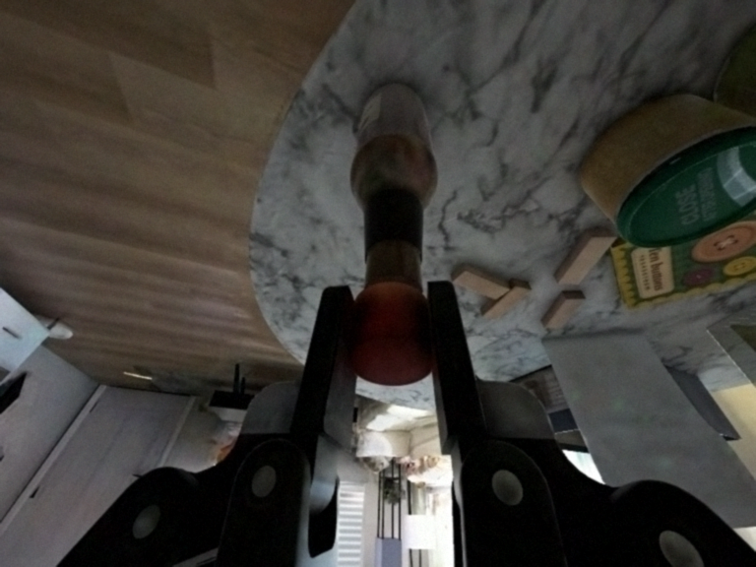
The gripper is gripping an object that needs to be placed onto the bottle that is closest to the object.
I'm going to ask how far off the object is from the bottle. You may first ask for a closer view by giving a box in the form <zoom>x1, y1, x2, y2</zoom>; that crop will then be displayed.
<zoom>310, 220, 470, 380</zoom>
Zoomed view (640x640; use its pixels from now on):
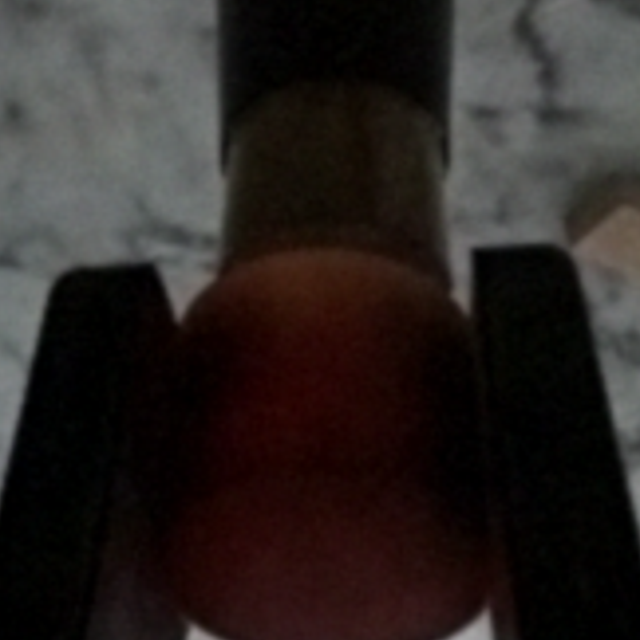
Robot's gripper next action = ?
Swing the object's tail end 9° farther from the camera, pivoting on its leading end. Shift the object 0.7 mm right and 3.1 mm farther from the camera. Then push it straight on.
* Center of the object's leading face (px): (324, 365)
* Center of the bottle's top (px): (333, 300)
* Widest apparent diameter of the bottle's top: 239 px
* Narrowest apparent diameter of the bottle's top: 146 px
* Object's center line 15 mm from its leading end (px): (317, 520)
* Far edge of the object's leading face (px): (324, 462)
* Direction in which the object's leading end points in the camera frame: [0.07, -0.65, 0.76]
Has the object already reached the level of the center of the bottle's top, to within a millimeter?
No
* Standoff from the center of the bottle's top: 9.1 mm
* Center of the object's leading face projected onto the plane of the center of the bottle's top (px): (325, 278)
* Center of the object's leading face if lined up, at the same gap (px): (333, 385)
